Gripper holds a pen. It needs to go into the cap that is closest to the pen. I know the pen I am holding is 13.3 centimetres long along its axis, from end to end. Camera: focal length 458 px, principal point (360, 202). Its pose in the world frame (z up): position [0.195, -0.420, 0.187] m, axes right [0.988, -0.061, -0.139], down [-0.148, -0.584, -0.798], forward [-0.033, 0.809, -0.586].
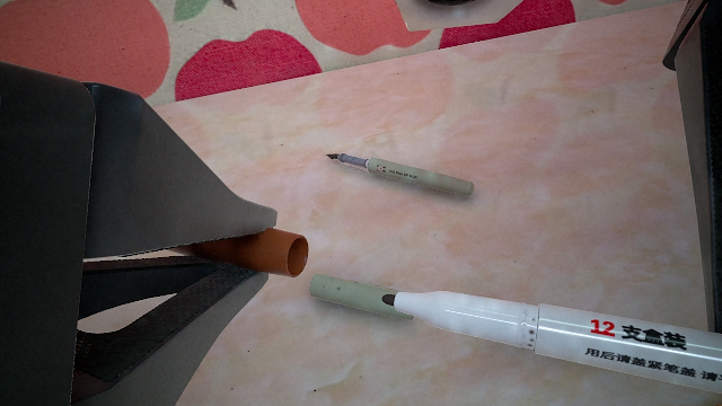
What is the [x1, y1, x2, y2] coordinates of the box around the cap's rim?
[287, 237, 307, 275]
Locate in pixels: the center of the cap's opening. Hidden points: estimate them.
(297, 256)
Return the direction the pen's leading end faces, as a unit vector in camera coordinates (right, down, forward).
[-0.93, -0.11, 0.34]
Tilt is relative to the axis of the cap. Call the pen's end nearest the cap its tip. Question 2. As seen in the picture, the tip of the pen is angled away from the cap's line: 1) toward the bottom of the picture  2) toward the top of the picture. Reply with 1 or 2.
1
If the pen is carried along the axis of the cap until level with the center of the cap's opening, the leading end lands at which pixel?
(294, 277)
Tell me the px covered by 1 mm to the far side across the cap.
2.0
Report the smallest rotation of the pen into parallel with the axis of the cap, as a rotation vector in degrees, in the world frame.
[0, -1, -4]
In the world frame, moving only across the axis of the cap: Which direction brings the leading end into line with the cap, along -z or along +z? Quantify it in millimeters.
4.0 mm +z
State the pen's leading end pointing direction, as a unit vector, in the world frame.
[-0.92, 0.40, 0.02]
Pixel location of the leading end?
(381, 298)
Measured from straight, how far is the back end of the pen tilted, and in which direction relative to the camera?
3.1°, away from the camera
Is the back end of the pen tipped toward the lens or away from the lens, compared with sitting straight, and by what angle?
Away from the lens, 3.1°
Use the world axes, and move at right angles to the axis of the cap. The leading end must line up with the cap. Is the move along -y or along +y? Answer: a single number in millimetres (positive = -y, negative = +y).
-3.1
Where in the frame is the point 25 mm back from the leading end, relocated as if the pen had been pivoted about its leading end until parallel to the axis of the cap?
(495, 324)
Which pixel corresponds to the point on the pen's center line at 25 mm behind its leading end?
(496, 320)
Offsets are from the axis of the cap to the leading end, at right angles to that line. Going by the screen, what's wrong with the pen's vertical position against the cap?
It's low
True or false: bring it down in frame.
False
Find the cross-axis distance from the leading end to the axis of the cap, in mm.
5.3
